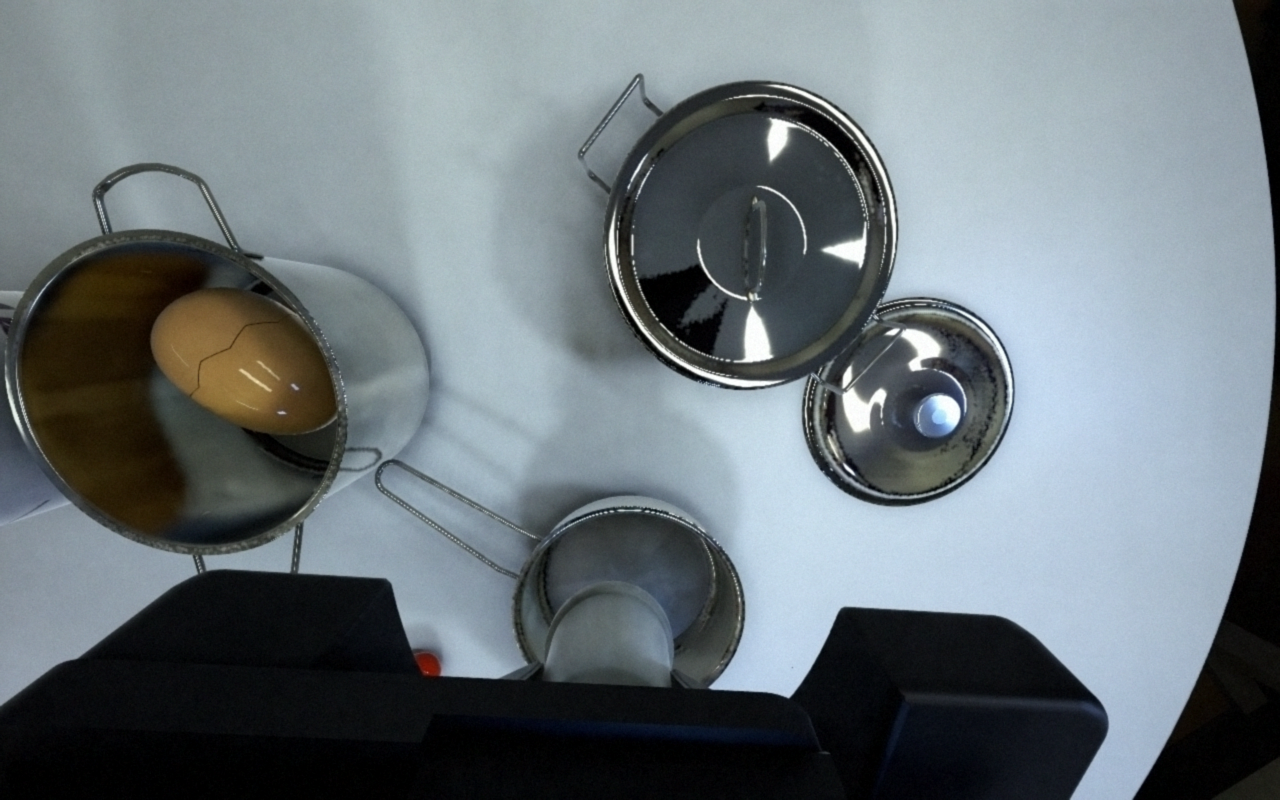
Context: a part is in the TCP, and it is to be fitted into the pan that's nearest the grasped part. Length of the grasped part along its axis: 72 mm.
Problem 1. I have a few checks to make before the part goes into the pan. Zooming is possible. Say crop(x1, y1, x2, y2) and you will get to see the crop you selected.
crop(430, 330, 880, 780)
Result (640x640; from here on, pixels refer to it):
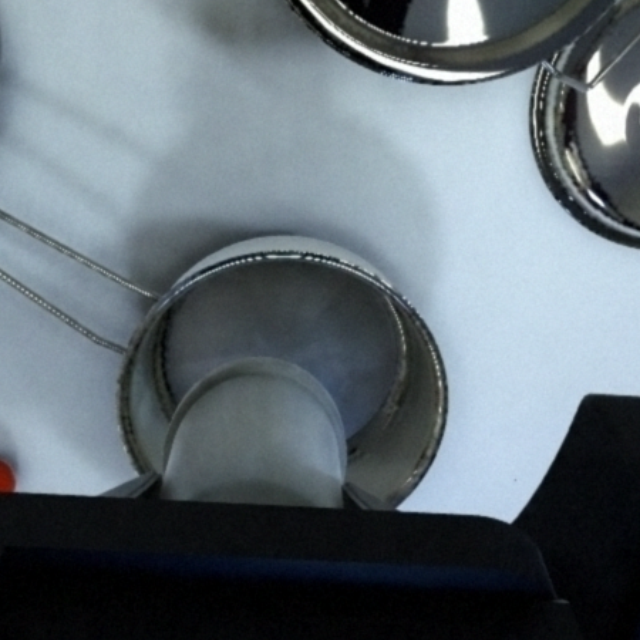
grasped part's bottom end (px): (255, 448)
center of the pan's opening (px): (282, 407)
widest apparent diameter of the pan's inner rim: 314 px
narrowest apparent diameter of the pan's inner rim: 281 px
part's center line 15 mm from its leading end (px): (254, 481)
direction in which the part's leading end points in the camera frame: [-0.04, 0.04, 1.00]

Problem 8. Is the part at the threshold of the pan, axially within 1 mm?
no
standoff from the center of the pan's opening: 27.3 mm
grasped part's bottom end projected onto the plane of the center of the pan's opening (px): (259, 383)

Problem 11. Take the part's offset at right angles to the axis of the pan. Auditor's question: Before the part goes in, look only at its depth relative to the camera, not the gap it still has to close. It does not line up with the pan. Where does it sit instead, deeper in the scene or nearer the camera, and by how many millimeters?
Nearer the camera, 7.6 mm

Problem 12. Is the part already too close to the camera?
Yes

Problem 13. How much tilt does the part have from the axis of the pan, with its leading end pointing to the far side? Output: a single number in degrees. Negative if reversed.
13

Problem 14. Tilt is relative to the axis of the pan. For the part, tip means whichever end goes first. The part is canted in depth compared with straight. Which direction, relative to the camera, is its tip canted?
Away from the camera

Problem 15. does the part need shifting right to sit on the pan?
yes

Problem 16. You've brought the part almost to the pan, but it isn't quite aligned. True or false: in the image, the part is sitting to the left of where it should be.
True
